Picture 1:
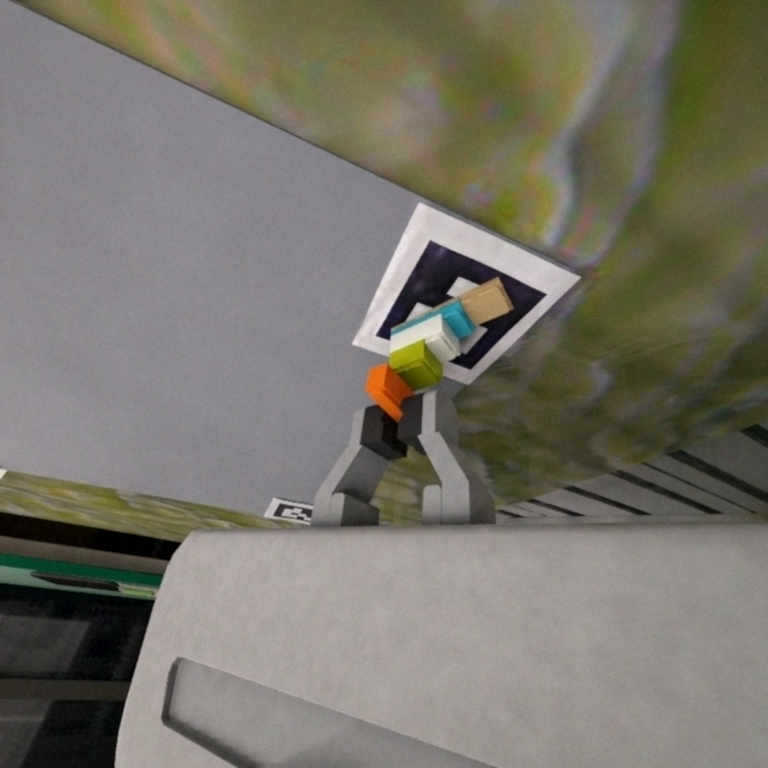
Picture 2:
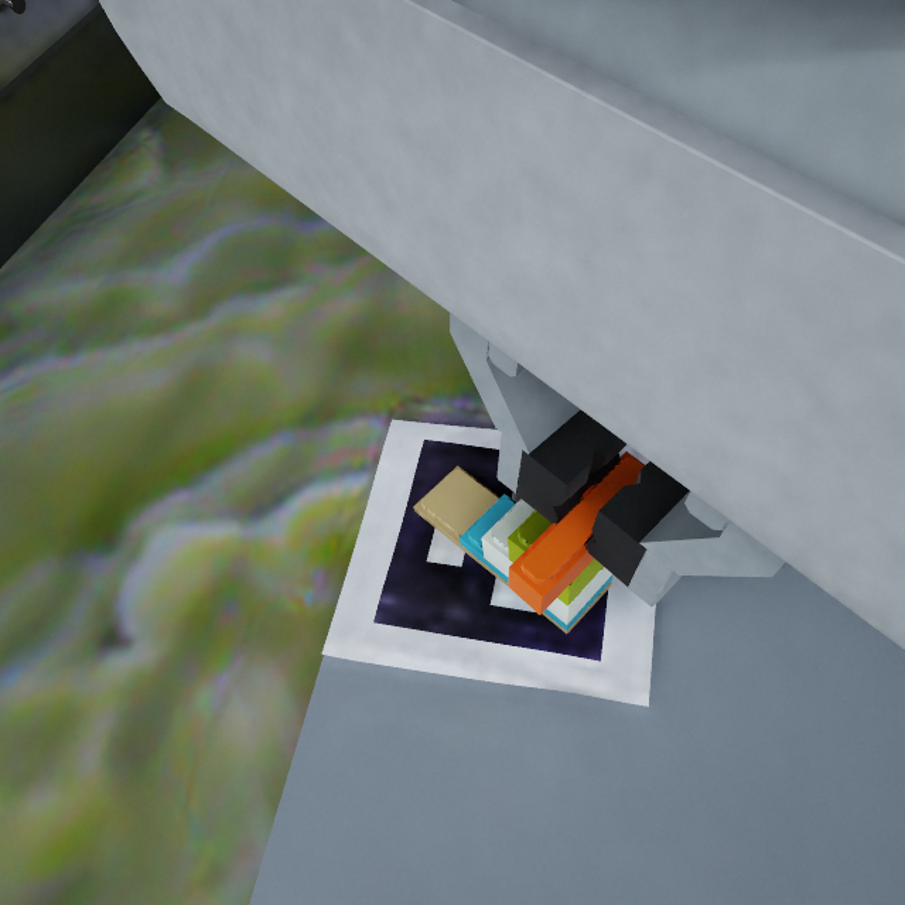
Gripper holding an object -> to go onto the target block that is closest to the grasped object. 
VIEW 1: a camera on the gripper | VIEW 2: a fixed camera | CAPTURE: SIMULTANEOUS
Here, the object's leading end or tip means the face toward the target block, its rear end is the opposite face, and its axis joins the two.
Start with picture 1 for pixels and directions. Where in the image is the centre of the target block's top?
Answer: (416, 379)
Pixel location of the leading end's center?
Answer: (401, 390)
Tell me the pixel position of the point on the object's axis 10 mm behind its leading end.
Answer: (398, 412)
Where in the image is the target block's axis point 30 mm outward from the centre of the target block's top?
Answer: (415, 448)
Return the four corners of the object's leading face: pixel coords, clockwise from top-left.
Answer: (369, 368), (387, 363), (429, 409), (412, 413)
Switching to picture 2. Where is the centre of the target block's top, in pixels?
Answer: (563, 529)
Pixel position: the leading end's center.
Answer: (581, 542)
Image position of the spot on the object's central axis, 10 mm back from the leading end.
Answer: (586, 519)
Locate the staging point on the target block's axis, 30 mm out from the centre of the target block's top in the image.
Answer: (567, 441)
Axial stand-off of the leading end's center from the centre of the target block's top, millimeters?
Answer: 4.5 mm
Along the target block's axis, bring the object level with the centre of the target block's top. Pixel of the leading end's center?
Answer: (580, 553)
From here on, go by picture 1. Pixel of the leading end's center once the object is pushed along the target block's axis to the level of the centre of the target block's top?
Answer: (401, 381)
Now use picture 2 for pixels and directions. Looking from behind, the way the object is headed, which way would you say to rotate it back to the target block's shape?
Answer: Counterclockwise.
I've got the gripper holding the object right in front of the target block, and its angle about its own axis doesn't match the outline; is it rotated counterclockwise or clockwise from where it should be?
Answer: It's rotated 2° clockwise from where it should be.
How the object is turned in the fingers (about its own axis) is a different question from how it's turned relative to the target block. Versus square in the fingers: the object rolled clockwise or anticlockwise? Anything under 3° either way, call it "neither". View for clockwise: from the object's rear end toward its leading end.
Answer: neither
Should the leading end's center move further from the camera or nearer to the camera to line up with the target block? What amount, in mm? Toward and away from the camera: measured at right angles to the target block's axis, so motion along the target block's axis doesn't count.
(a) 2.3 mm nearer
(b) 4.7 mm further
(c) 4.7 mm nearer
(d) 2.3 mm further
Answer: b
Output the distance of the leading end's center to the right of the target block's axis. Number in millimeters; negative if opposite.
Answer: 3.5
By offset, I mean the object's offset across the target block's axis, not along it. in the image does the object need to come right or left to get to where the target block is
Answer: left
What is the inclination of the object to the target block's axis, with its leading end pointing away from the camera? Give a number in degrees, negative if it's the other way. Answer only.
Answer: 4
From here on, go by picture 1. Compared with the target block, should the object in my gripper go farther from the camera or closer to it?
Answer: It should go closer to the camera.
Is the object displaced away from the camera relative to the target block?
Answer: Yes
